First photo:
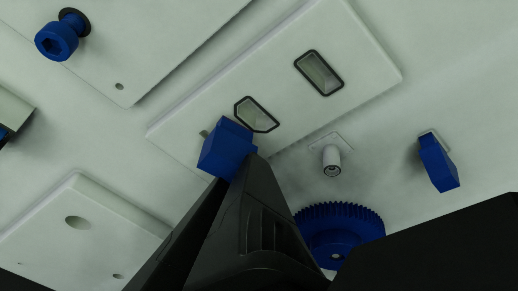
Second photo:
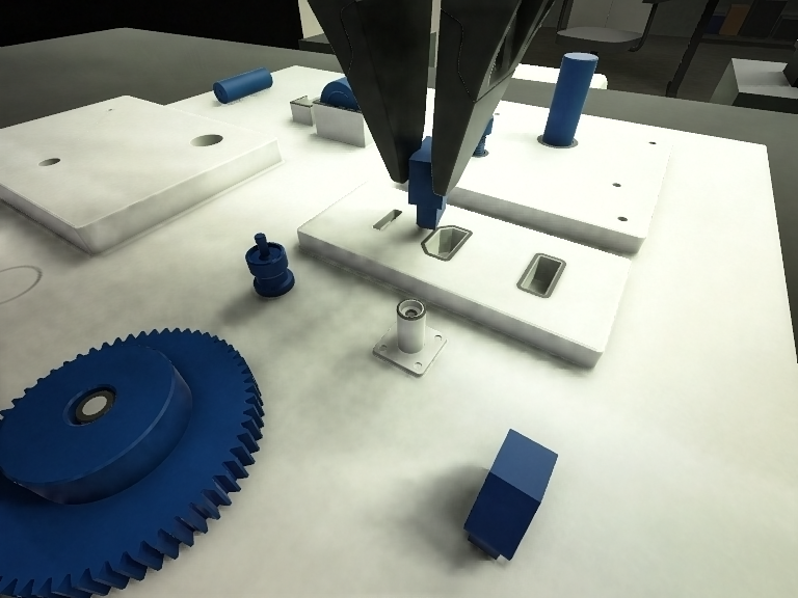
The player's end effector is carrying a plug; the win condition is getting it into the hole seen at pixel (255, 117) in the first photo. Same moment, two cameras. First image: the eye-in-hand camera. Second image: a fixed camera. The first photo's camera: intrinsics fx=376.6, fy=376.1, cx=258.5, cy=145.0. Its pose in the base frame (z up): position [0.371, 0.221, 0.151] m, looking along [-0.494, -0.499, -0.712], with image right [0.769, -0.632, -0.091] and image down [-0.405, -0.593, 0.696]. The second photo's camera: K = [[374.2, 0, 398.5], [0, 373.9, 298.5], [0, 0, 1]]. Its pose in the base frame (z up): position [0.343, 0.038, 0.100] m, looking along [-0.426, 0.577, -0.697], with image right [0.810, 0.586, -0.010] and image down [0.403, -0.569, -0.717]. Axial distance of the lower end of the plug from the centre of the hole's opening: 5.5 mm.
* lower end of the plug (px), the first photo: (234, 128)
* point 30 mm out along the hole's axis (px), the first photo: (247, 164)
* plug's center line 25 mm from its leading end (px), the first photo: (225, 168)
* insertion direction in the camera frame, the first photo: [0.09, -0.70, 0.71]
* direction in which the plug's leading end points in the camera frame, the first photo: [0.09, -0.69, 0.72]
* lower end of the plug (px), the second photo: (430, 217)
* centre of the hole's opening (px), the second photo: (445, 241)
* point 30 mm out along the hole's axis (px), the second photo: (452, 164)
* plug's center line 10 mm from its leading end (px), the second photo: (432, 193)
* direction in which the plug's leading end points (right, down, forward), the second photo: [0.00, 0.72, 0.70]
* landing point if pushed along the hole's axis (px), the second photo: (430, 229)
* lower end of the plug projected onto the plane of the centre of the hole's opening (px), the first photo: (235, 121)

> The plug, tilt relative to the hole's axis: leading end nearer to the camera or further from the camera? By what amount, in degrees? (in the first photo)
further, 0.7°

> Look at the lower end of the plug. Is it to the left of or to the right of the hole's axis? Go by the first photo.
left

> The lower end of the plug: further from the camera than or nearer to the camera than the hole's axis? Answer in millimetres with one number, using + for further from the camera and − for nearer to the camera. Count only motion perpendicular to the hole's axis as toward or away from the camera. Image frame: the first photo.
5

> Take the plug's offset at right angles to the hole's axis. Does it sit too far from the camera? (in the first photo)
Yes.

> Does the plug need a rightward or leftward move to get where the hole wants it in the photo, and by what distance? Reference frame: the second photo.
Rightward, 6 mm

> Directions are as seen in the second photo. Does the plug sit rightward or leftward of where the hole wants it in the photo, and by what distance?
Leftward, 6 mm
